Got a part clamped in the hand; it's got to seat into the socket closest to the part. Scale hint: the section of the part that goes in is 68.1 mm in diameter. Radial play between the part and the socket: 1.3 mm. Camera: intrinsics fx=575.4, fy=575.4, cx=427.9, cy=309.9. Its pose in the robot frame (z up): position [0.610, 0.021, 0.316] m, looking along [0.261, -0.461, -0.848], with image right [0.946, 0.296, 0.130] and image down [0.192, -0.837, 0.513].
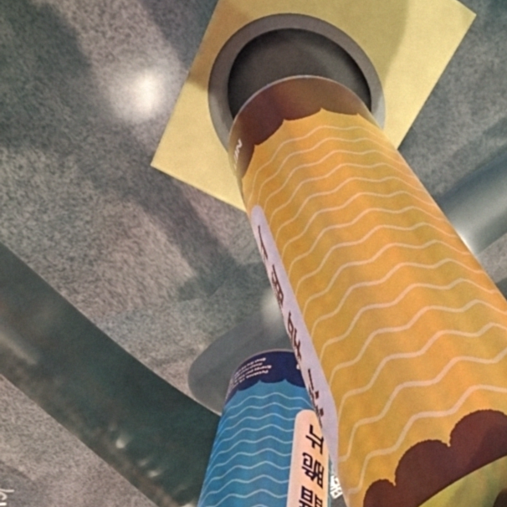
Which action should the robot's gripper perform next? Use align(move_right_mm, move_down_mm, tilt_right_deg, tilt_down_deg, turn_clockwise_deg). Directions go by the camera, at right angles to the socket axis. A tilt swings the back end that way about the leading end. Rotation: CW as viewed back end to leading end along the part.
align(-2.4, -12.5, -16, -14, 0)

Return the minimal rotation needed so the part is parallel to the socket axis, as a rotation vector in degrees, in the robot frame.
[-9, -20, 0]

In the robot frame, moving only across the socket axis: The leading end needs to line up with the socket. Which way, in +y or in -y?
+y

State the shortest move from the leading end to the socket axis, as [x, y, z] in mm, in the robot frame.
[-6.0, 11.2, 0.0]

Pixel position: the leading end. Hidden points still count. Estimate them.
x=304, y=147

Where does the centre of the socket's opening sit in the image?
x=298, y=109

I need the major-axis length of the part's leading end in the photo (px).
149 px

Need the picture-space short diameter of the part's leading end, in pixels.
134 px

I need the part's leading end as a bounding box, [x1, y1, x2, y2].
[227, 74, 374, 210]

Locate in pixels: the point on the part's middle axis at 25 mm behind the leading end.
x=319, y=176

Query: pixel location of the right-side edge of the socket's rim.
x=373, y=107

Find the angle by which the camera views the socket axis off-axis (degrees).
13 degrees

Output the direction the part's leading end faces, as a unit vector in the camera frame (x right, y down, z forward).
[-0.39, -0.67, 0.63]

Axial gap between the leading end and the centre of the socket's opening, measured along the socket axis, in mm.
Hard to tell from nearly end-on: probably 15 to 46 mm. A look from the side would help.

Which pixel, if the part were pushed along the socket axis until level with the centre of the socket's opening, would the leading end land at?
x=306, y=136
